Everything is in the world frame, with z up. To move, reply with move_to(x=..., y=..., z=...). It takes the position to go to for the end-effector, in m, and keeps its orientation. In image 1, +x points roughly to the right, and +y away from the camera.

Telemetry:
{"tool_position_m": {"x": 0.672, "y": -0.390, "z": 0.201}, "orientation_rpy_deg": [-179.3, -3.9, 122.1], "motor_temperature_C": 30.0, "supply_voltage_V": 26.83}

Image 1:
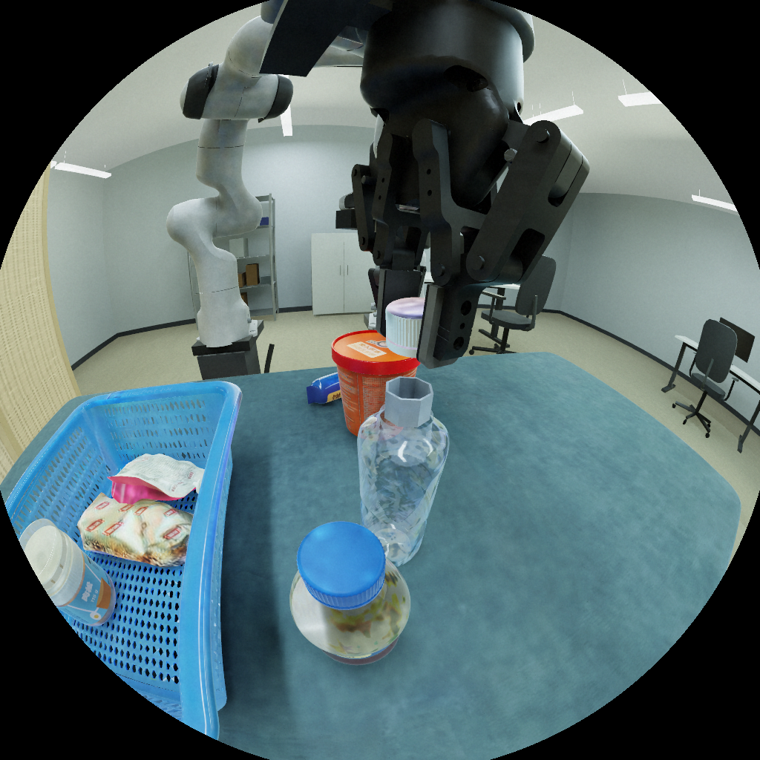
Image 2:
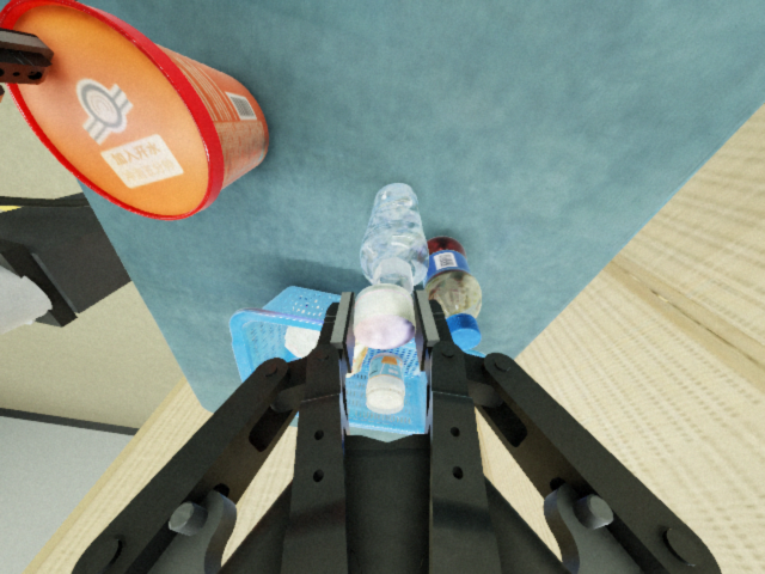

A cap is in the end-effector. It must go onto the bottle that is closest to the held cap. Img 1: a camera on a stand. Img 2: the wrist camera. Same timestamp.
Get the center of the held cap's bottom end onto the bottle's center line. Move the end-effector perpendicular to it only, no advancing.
move_to(x=0.669, y=-0.397, z=0.201)
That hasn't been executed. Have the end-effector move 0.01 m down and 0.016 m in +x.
move_to(x=0.688, y=-0.390, z=0.191)
